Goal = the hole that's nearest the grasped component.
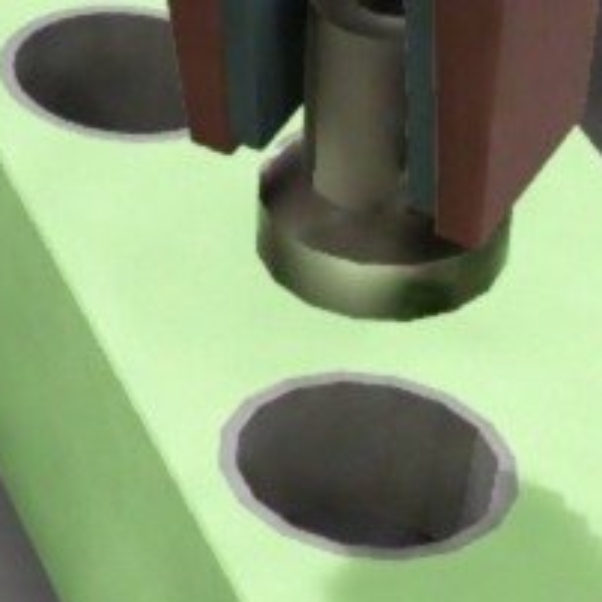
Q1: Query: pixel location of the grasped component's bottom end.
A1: [381, 241]

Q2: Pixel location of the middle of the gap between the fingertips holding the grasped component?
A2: [386, 100]

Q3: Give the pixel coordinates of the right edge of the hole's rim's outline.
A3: [502, 482]

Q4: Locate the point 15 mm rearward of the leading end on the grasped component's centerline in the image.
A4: [391, 109]

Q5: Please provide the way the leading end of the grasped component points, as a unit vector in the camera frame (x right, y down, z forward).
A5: [-0.02, 0.68, 0.73]

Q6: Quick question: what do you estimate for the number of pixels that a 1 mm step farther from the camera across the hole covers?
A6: 6.2

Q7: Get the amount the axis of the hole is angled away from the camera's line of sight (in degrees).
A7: 52

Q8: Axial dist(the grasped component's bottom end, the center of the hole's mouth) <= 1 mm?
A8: No

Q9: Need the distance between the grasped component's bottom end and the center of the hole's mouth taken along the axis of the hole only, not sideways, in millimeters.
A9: 22.9

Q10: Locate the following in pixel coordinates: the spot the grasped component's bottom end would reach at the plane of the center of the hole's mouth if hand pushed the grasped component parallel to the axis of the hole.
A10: [352, 434]

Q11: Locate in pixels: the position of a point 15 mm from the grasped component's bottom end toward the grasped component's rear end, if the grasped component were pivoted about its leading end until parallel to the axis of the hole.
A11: [402, 104]

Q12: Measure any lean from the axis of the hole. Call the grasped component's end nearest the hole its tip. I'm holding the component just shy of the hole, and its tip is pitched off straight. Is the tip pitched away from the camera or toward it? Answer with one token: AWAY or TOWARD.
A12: AWAY

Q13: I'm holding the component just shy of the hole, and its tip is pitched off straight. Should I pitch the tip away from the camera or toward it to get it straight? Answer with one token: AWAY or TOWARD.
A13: TOWARD

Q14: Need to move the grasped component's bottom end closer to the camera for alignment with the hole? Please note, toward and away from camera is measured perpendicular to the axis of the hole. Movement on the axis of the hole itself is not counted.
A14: Yes

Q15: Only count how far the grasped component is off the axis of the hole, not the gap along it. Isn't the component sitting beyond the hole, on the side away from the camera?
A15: Yes

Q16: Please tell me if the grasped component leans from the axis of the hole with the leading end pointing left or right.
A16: Right

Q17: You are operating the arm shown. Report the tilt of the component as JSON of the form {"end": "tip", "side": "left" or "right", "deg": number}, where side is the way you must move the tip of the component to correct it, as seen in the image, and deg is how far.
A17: {"end": "tip", "side": "left", "deg": 4}
